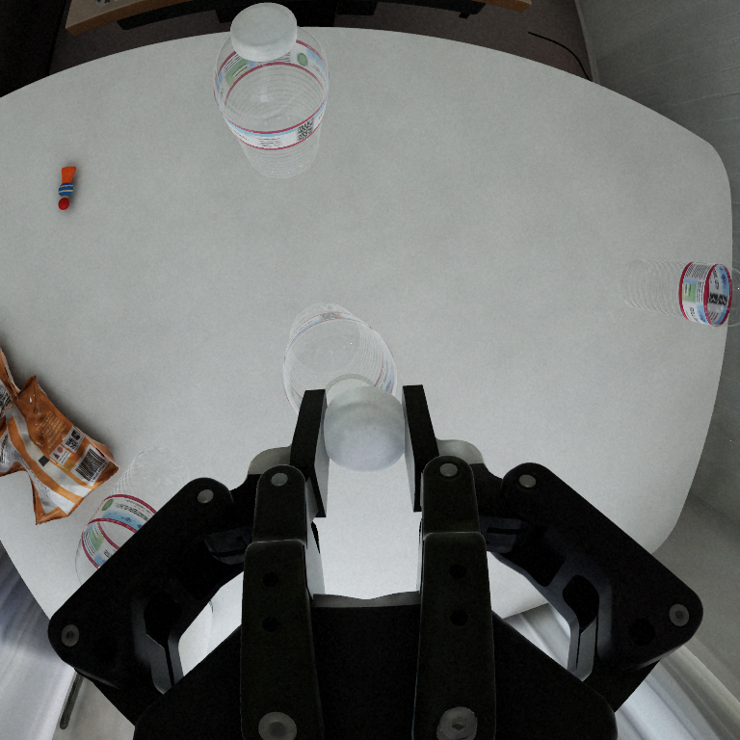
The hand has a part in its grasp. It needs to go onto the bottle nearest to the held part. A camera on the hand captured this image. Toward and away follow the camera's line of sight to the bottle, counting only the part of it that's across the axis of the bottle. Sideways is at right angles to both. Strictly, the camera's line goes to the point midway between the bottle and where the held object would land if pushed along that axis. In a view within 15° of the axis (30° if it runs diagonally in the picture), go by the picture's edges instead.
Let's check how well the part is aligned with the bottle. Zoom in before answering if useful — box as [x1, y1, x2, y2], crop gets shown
[290, 300, 470, 480]
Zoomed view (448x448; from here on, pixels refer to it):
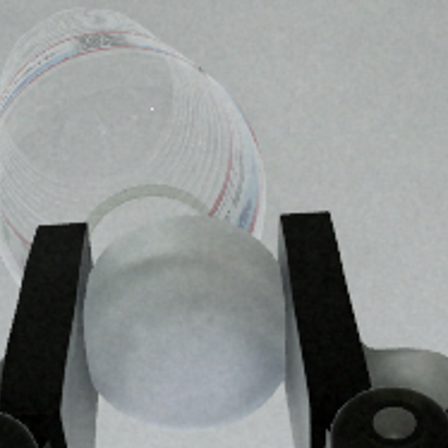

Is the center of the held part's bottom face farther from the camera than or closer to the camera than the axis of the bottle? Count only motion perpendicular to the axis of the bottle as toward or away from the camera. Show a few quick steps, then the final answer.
Leading end at (186, 307), bottle at (159, 281)
Gap along the axis ≈ 28.5 mm
Pushed straight on, it lands at (156, 240)
Its miss has a component of 39.4 px closer to the camera
Scale that way ≈ 5.56 px/mm
Offset = 39.4 / 5.56 = 7.1 mm
Answer: Closer

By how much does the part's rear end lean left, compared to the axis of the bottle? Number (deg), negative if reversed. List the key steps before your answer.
Leading end at (186, 307)
10 mm back along its center line: (186, 345)
If it were straight, that would be at (200, 337)
The difference has a component of 16.0 px left
At about 7.82 px/mm, that's 16.0 / 7.82 = 2.0 mm
Its rear end leans asin(2.0 / 10) = 12° that way, so its leading end points right
Answer: 12
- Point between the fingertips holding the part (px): (184, 274)
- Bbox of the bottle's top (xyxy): [93, 218, 224, 341]
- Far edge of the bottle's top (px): (183, 336)
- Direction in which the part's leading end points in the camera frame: [-0.01, -0.36, 0.93]
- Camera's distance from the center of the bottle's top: 15.9 cm
